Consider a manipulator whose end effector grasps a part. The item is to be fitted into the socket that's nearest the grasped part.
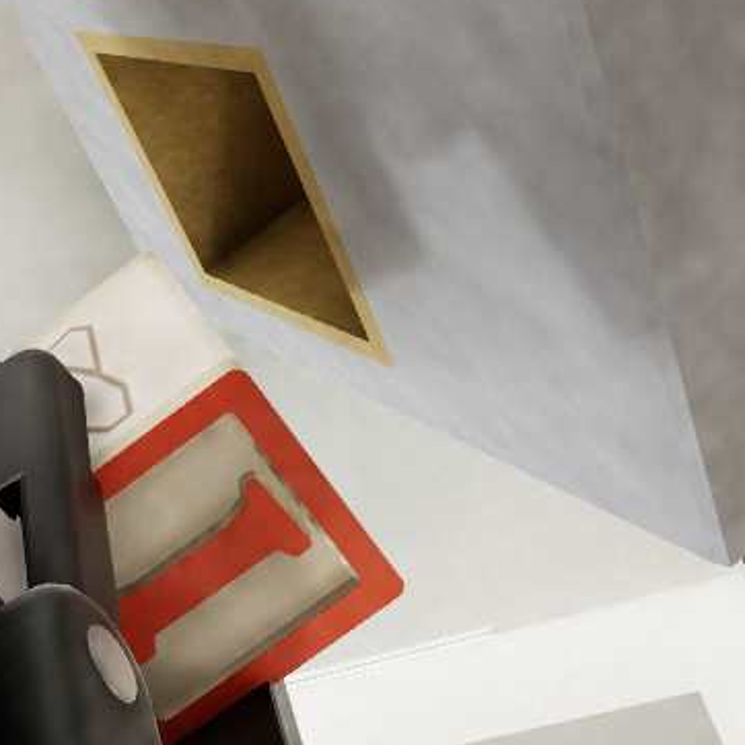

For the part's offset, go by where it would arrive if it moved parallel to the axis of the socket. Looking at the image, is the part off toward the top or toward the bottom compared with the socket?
It's off toward the bottom of the image.
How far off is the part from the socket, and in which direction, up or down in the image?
20 mm down
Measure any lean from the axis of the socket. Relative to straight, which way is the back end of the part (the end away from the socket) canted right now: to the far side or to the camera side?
Far side
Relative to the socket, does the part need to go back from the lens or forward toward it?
Back from the lens, 10 mm.
